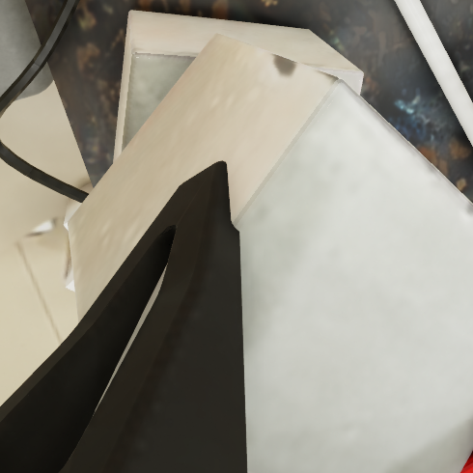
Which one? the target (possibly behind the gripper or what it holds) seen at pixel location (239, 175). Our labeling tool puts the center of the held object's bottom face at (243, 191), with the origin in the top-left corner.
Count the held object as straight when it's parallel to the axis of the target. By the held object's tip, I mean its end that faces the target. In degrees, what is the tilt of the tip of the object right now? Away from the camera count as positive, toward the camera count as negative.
+5.3°
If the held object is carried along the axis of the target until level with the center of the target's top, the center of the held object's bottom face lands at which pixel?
(234, 167)
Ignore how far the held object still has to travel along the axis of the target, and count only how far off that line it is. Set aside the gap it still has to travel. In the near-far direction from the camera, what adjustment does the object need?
Move it farther from the camera.
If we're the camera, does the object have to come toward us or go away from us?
away from us
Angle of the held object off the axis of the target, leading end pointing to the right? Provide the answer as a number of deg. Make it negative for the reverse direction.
-10.3
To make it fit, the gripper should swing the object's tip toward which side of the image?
Right
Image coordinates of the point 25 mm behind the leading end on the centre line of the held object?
(271, 222)
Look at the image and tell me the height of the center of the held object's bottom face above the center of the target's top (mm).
16.2
